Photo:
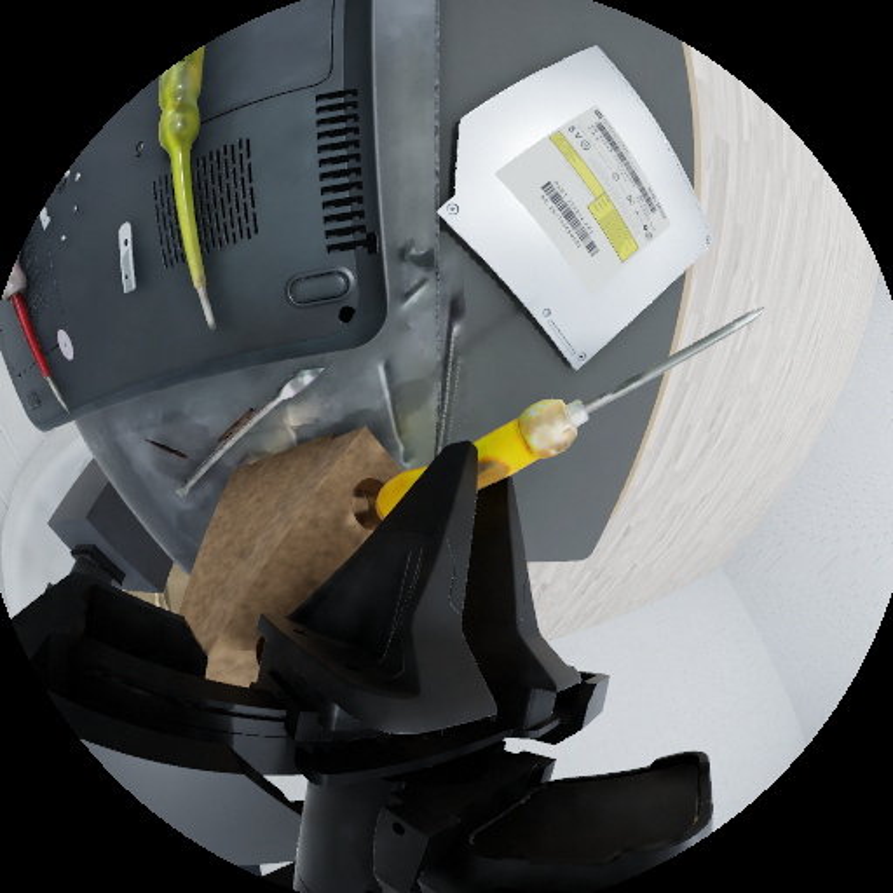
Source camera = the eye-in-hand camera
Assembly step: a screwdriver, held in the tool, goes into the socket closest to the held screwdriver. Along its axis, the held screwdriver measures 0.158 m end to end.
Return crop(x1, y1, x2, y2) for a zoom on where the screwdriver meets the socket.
crop(300, 350, 580, 630)
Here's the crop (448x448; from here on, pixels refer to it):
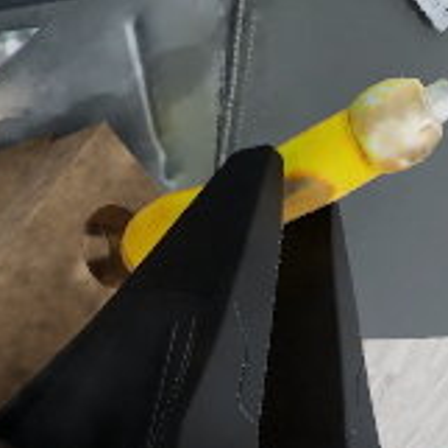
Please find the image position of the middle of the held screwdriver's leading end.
[137, 257]
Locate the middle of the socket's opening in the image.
[118, 246]
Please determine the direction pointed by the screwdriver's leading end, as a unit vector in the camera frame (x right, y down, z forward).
[-0.77, 0.44, 0.47]
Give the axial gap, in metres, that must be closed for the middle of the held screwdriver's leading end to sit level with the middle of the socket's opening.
0.007 m
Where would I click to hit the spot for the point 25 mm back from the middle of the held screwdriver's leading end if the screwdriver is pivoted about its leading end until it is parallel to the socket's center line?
[208, 251]
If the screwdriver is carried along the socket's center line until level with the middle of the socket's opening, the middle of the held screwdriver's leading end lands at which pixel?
[121, 258]
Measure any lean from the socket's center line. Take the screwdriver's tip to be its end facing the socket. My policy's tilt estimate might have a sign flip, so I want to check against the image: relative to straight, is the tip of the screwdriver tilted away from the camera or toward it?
The tip is tilted toward the camera.
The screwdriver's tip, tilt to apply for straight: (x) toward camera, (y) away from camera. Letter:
y
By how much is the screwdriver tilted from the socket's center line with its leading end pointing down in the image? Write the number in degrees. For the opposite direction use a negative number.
16
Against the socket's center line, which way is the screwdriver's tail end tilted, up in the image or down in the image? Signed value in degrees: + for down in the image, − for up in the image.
-16
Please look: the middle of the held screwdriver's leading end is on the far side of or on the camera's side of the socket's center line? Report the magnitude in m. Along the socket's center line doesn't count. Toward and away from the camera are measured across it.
0.001 m to the far side
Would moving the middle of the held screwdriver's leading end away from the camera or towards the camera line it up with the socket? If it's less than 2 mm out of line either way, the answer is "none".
none
